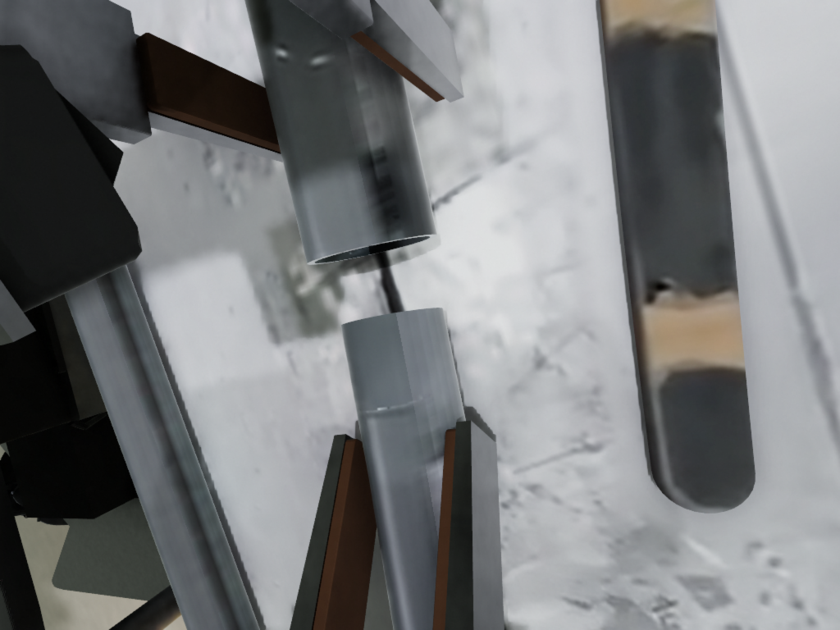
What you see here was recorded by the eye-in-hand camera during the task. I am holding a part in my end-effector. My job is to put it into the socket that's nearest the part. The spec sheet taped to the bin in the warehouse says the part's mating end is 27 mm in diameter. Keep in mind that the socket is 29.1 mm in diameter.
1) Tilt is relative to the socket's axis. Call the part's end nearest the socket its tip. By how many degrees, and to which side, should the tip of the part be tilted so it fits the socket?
4° to the left
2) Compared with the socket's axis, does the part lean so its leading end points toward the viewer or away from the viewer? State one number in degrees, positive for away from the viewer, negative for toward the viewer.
8
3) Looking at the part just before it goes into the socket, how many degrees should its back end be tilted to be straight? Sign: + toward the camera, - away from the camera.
-8°
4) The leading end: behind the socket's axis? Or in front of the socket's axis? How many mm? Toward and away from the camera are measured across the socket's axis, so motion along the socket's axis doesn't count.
Hard to tell from this view: probably between 1.0 mm in front and 14.0 mm behind. I'd look again from closer, or from another side.
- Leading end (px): (392, 317)
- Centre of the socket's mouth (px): (372, 248)
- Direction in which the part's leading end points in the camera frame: [-0.17, -0.98, 0.07]
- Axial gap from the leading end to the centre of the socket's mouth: 18.1 mm
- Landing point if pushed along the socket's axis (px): (376, 248)
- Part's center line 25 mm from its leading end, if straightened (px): (413, 408)
